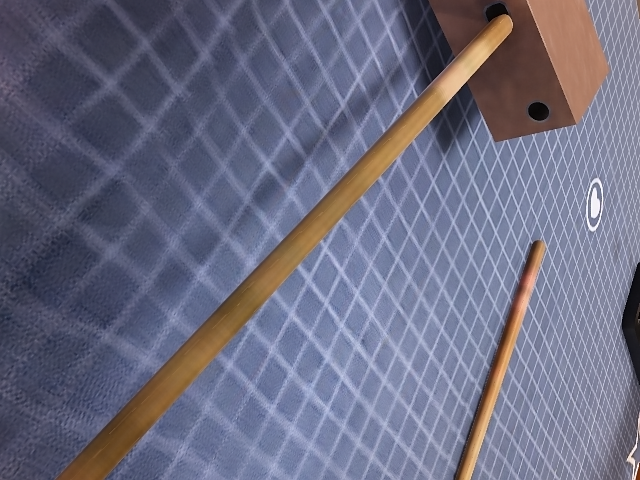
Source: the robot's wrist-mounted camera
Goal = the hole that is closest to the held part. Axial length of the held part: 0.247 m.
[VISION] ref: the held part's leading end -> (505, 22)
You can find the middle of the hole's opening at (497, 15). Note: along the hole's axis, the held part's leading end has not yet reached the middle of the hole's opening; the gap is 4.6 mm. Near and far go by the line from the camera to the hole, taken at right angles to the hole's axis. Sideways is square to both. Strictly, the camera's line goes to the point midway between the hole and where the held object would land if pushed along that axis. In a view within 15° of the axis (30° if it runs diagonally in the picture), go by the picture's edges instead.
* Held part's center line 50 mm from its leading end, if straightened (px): (442, 91)
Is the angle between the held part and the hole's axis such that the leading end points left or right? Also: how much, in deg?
Right, 0.7°
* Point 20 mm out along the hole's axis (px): (474, 39)
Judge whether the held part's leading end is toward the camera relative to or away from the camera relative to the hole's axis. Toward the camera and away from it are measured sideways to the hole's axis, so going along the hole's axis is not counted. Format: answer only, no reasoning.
Toward
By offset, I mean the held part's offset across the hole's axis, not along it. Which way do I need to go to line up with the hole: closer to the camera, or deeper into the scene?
Deeper into the scene.
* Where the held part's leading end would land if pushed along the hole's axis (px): (509, 16)
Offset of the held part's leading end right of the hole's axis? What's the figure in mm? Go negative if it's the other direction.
+3.6
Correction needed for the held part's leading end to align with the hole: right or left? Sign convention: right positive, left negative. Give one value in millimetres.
-3.6
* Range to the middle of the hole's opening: 23.8 cm
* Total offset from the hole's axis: 4.6 mm
